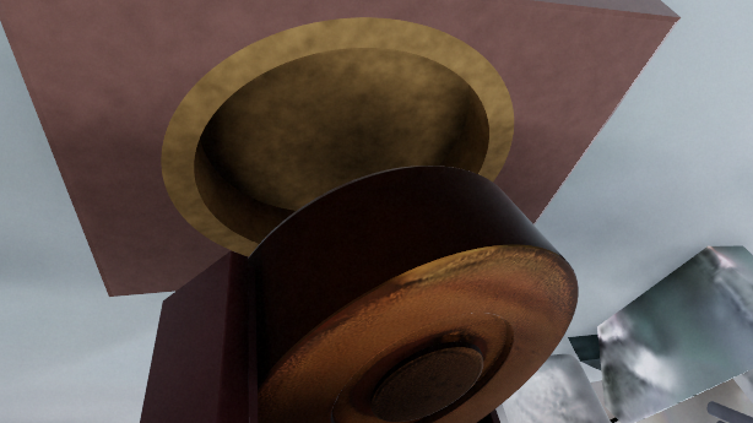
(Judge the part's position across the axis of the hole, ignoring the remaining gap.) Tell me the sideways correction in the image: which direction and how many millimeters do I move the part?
Left, 1.0 mm
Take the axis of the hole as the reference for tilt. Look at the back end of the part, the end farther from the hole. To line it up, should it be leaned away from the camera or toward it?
Away
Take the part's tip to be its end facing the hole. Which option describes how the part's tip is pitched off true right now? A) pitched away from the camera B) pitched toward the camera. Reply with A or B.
A
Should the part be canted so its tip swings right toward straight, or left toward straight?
Right
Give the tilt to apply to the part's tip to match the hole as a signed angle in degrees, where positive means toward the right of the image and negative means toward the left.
+11°
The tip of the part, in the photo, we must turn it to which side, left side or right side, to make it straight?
right
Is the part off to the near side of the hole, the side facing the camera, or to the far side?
far
